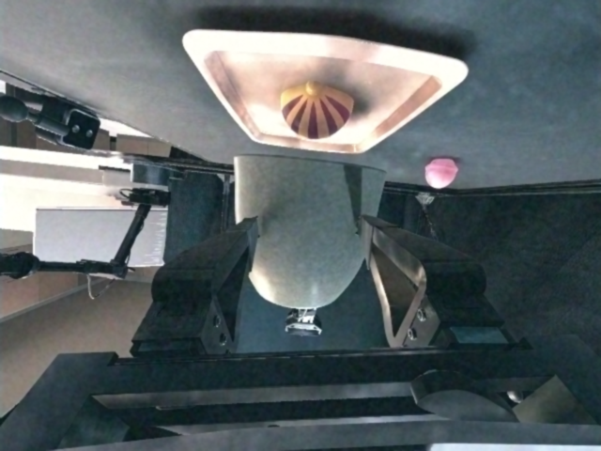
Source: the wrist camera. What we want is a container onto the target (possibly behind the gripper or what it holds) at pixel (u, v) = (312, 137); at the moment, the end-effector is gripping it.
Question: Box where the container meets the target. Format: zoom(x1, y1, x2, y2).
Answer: zoom(190, 30, 450, 290)
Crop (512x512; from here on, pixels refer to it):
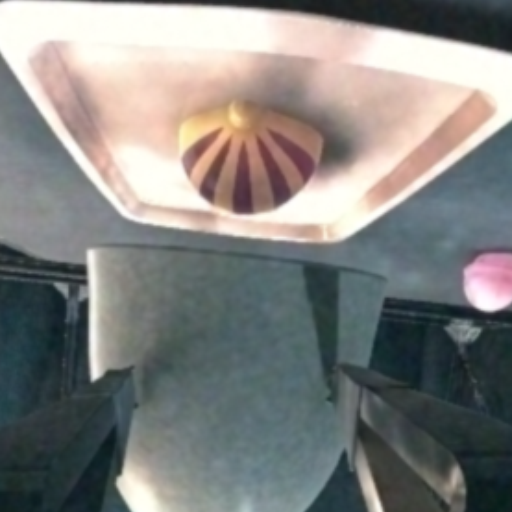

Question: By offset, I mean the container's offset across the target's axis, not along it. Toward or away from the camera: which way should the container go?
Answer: Toward the camera

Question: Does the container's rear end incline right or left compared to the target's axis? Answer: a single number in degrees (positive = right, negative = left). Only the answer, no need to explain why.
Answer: 0

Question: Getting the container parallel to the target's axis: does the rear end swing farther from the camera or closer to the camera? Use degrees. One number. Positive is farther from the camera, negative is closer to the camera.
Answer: -4

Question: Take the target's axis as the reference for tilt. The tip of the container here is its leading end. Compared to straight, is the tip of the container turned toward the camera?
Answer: Yes

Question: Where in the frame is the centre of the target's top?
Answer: (241, 211)

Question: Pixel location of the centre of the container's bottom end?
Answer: (236, 265)

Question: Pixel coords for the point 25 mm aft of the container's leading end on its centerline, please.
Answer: (230, 324)

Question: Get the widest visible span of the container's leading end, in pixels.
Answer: 302

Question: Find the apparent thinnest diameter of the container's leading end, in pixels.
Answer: 25

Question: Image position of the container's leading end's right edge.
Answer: (381, 280)

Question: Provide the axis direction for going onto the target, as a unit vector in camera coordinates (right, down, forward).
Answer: [0.11, -0.99, -0.11]

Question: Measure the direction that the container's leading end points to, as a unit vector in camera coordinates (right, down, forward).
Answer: [0.10, -0.98, -0.18]

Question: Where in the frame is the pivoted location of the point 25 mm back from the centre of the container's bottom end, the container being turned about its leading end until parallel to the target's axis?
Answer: (230, 324)

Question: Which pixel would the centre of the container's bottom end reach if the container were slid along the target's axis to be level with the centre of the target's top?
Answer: (242, 216)

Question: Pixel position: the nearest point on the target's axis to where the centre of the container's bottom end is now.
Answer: (236, 262)
